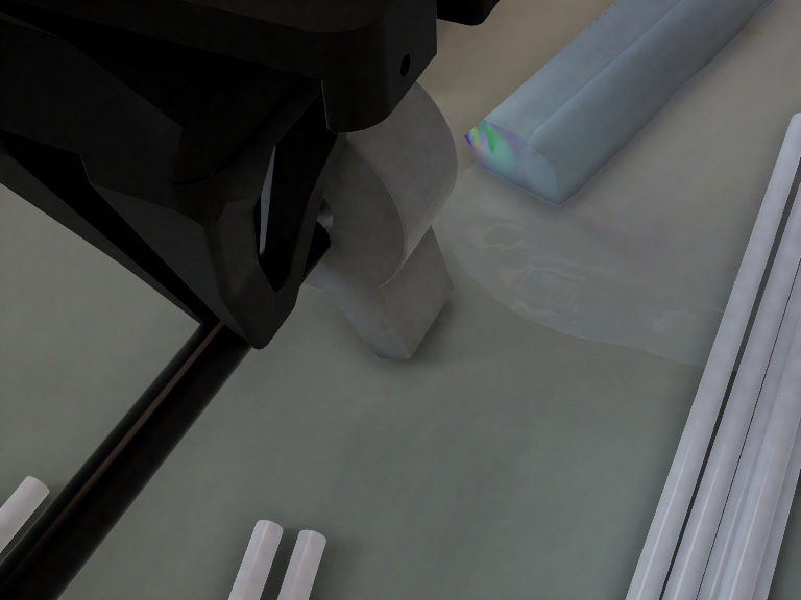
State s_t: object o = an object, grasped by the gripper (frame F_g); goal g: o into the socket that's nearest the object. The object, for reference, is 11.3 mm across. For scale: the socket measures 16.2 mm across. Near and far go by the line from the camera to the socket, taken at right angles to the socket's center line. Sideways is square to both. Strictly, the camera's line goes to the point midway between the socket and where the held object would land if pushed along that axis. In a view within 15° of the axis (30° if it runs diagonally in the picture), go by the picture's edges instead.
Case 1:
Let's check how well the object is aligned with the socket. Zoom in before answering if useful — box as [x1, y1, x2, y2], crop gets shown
[120, 140, 390, 410]
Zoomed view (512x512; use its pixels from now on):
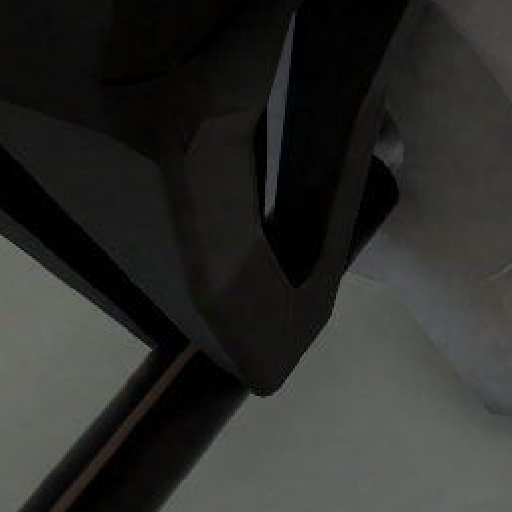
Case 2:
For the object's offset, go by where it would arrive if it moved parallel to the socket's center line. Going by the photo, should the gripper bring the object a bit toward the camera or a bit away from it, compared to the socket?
A bit toward the camera, 5.7 mm.
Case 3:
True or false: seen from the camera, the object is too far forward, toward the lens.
False
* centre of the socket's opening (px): (342, 127)
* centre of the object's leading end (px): (357, 179)
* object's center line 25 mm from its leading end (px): (247, 316)
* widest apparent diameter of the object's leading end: 94 px
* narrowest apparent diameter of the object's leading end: 57 px
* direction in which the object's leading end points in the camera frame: [0.44, -0.66, 0.61]
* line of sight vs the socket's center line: 52.1°
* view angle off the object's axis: 52.1°
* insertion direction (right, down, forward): [0.44, -0.67, 0.60]
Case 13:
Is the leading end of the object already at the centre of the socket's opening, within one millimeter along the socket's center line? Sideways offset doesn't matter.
yes
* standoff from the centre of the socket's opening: 0.3 mm
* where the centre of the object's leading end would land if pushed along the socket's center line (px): (358, 177)
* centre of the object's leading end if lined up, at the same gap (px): (341, 128)
